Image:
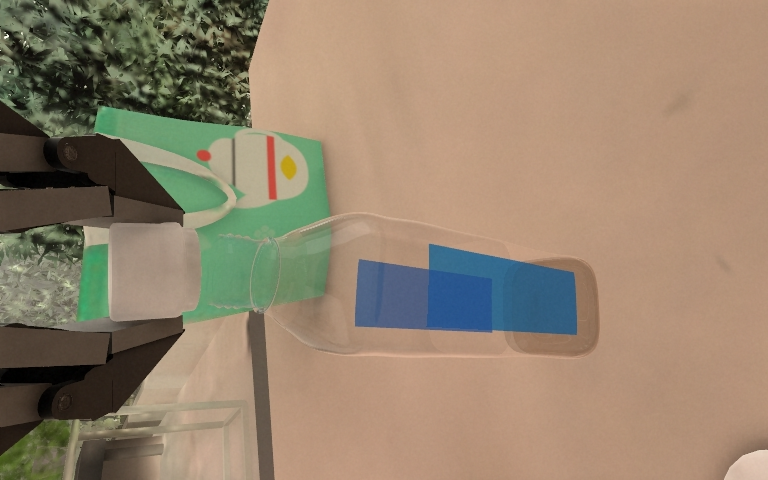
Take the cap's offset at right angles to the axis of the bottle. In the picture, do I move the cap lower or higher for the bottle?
Move it higher in the picture.
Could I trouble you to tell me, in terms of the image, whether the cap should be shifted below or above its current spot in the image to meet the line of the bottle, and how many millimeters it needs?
Above, 1 mm
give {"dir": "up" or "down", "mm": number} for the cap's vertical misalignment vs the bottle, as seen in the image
{"dir": "down", "mm": 1}
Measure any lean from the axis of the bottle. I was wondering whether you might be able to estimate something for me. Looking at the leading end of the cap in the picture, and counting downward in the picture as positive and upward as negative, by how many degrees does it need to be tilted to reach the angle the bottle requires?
+8.8°
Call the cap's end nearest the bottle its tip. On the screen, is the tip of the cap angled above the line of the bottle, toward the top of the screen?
Yes
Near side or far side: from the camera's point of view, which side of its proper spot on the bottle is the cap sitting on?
Far side
